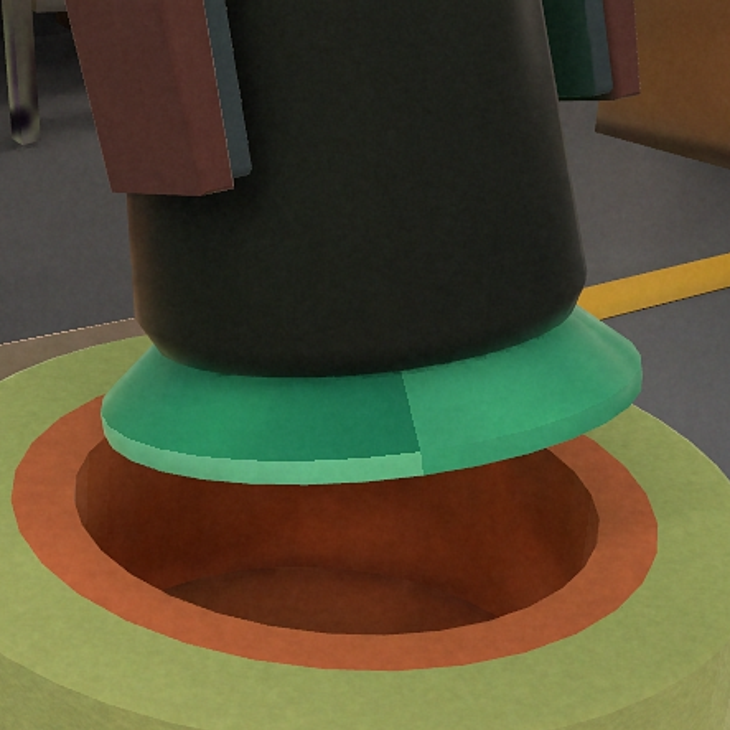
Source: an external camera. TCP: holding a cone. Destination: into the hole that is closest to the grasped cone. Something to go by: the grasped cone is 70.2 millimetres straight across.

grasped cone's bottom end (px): [374, 397]
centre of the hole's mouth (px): [340, 497]
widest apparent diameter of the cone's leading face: 536 px
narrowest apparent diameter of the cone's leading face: 149 px
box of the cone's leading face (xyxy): [105, 327, 640, 484]
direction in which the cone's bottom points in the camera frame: [0.07, 0.96, 0.28]
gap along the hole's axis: 17.5 mm
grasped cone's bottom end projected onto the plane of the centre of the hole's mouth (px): [364, 514]
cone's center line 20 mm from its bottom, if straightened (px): [387, 256]
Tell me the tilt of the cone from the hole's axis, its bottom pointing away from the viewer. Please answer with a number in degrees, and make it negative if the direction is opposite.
-9
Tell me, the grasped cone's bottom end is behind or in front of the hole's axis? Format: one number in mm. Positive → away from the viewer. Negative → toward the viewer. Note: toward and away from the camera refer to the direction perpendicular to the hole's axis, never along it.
-4.2
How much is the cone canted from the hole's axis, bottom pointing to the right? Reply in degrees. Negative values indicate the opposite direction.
10
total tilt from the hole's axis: 14°
